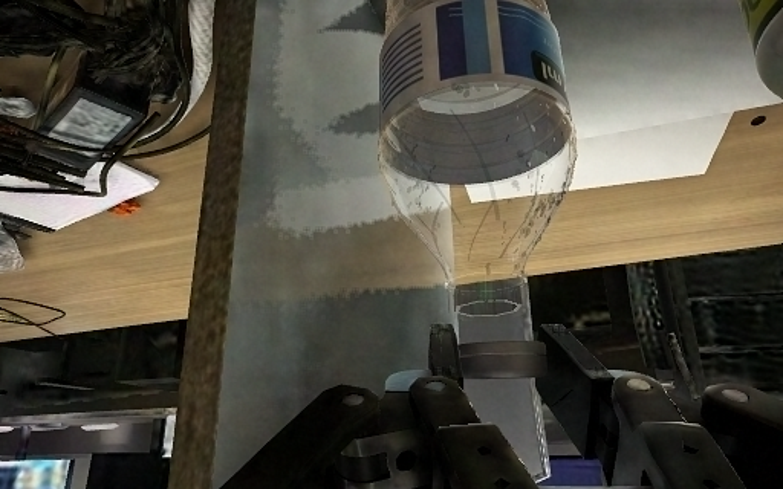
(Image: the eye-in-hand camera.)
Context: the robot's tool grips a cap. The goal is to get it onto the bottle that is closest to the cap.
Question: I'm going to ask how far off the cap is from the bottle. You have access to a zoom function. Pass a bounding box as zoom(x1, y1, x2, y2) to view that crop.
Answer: zoom(420, 220, 590, 390)
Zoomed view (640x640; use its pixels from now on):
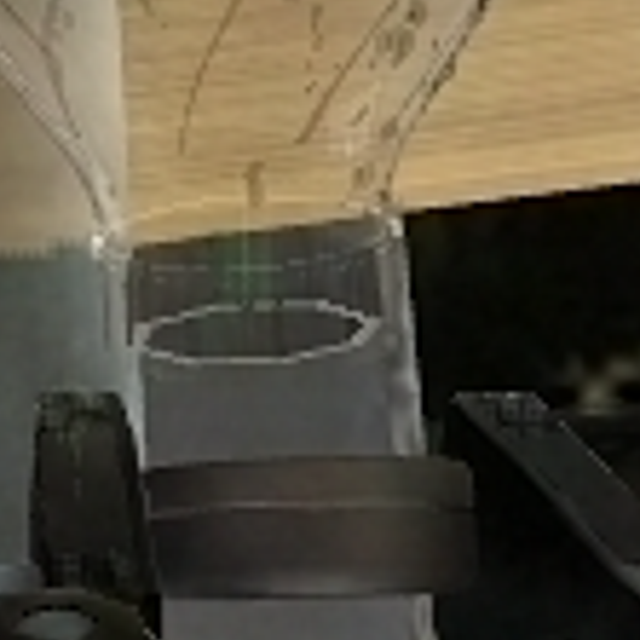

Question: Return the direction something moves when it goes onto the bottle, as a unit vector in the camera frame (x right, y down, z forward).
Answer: [-0.02, -0.93, 0.36]

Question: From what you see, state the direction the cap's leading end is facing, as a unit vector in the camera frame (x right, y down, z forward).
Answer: [-0.02, -0.97, 0.25]

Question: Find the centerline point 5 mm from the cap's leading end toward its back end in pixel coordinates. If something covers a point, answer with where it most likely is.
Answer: [300, 535]

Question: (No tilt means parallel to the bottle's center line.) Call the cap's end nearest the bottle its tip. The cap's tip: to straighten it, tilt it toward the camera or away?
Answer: Away, by 6°.

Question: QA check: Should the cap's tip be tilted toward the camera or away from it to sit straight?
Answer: The tip should be tilted 6° away from the camera.

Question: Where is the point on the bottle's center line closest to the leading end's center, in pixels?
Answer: [264, 480]

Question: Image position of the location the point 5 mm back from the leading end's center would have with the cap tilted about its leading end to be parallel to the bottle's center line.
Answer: [301, 534]

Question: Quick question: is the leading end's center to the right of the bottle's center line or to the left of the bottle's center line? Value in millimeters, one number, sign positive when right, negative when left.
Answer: 2.5

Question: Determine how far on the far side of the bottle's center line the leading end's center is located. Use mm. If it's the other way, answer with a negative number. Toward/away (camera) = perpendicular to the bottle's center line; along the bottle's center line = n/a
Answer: -4.0

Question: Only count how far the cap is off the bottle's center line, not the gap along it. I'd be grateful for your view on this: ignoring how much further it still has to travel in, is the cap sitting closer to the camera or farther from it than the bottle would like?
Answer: closer

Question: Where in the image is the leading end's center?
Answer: [295, 469]

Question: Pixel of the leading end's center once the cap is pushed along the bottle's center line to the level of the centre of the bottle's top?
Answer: [282, 321]
